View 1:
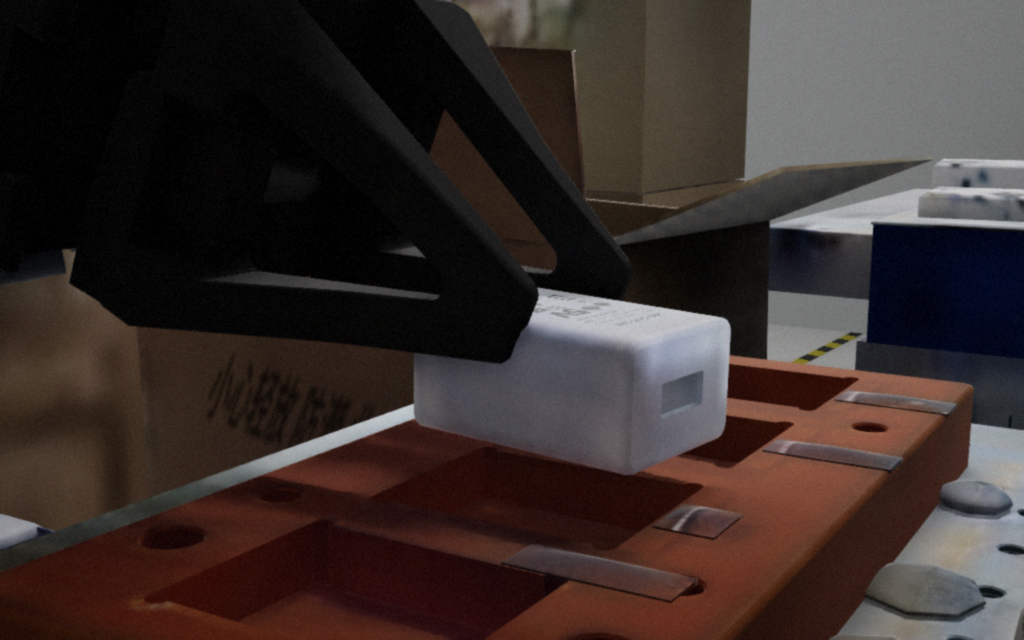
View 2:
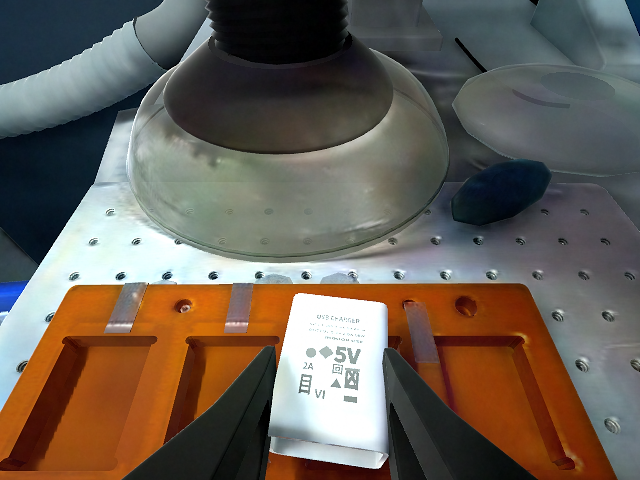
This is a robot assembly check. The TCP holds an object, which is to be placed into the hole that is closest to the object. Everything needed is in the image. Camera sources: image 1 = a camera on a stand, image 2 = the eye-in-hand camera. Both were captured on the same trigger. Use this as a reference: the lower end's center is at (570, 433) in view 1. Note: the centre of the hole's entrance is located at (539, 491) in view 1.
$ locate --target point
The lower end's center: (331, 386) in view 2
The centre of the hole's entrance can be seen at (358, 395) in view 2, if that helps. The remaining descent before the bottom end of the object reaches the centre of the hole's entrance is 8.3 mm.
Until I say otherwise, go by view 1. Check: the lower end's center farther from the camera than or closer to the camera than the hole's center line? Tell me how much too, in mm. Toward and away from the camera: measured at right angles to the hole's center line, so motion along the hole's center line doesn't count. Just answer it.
Farther, 9 mm
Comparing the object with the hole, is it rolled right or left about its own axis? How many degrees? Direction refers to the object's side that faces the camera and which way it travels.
Left, 8 deg
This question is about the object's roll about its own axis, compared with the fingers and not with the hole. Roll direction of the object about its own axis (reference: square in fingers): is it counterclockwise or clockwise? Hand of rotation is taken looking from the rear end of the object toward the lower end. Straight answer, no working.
Clockwise
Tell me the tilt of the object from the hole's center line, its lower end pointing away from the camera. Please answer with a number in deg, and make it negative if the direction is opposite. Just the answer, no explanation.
0
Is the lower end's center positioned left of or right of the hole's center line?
Right
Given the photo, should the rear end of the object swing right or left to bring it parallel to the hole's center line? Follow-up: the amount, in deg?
0 deg
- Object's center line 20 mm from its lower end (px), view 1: (572, 324)
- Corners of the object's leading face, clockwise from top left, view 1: (416, 429), (526, 395), (727, 437), (626, 480)
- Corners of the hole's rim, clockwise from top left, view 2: (308, 335), (401, 335), (423, 471), (305, 471)
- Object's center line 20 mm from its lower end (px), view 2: (333, 363)
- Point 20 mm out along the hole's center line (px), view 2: (364, 375)
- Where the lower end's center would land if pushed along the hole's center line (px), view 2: (330, 393)
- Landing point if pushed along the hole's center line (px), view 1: (569, 477)
